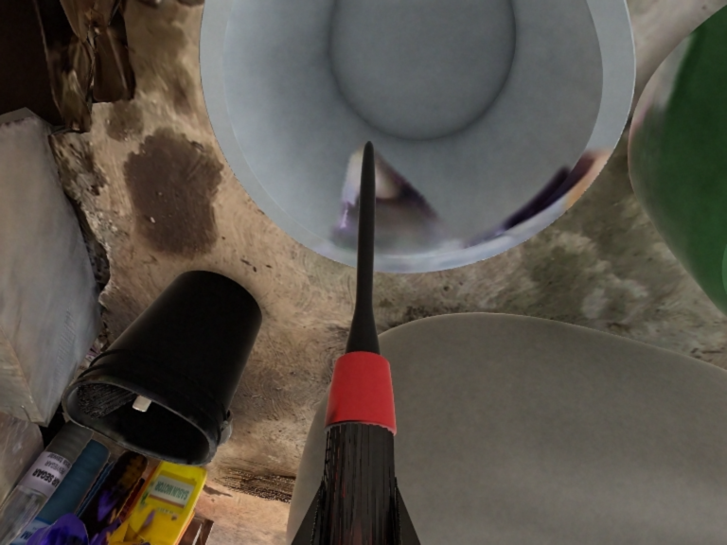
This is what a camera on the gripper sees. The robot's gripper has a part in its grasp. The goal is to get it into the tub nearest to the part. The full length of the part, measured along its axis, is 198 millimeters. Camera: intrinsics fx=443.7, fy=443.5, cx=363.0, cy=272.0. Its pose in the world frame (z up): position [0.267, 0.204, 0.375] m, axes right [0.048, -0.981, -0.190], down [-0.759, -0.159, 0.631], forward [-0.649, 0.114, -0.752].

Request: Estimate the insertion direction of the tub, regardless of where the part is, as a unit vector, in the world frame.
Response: [0.00, 0.00, -1.00]

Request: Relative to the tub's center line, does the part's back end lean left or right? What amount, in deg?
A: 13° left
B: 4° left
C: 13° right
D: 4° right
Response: C

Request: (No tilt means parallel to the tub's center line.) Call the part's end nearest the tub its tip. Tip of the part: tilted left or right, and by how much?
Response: Left by 13°

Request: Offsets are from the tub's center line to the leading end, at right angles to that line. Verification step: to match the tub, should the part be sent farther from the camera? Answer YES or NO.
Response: NO

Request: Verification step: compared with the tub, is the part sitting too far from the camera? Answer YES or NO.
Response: YES

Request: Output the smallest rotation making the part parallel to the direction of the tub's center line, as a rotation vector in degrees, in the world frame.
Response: [-10, 13, 0]

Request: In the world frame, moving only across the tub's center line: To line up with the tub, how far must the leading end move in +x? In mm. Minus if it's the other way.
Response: 9.4

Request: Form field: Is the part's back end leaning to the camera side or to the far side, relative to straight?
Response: The back end leans 10° to the far side.

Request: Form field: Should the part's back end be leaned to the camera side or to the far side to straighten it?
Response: The back end should be leaned 10° to the camera side.

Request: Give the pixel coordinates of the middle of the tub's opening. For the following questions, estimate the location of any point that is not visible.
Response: (396, 117)

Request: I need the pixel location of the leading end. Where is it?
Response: (369, 143)

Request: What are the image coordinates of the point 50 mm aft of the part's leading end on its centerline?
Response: (367, 209)

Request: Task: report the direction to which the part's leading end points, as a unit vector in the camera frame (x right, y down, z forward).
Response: [0.03, -0.81, 0.59]

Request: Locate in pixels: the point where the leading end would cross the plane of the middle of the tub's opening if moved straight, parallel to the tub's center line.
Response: (374, 131)

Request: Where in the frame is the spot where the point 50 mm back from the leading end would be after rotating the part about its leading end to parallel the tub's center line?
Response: (349, 188)

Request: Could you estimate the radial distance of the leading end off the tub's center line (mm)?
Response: 15.4 mm

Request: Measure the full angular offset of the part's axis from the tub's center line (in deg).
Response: 17°
